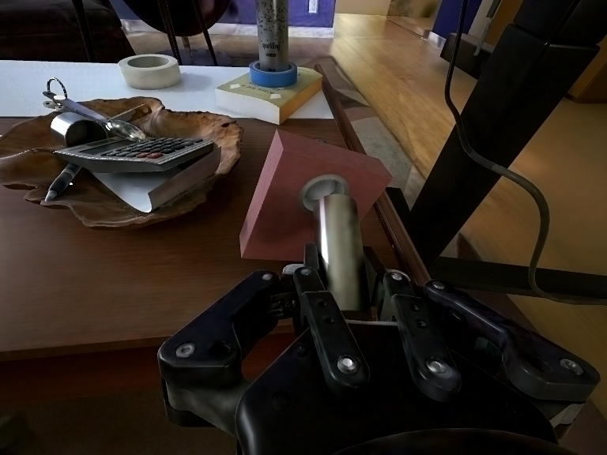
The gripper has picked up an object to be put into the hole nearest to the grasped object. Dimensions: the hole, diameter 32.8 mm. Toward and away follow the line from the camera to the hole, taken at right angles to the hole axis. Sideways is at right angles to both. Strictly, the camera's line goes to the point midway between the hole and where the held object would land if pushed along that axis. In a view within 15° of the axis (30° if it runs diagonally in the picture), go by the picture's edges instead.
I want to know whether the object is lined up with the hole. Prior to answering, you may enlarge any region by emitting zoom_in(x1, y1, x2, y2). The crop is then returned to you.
zoom_in(260, 100, 490, 330)
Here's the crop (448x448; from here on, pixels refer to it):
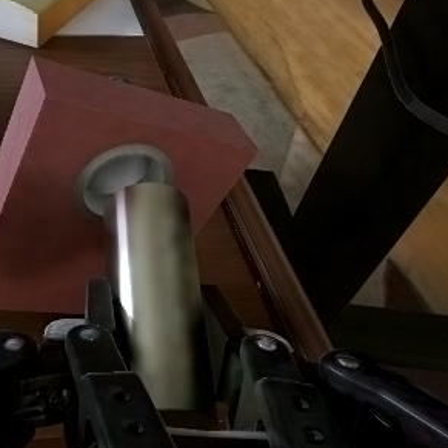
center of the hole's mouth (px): x=124, y=187
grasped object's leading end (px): x=145, y=210
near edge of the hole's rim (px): x=111, y=158
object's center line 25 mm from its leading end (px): x=150, y=267
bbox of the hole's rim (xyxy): [83, 153, 163, 217]
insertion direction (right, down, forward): [-0.23, -0.73, 0.64]
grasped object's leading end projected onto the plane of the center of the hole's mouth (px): x=133, y=183
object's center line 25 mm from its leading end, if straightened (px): x=168, y=260

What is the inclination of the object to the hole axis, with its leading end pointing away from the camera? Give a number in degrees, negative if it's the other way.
-3

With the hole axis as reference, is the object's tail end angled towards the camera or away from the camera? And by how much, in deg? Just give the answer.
3° away

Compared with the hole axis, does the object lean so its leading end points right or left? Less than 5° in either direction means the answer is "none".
right
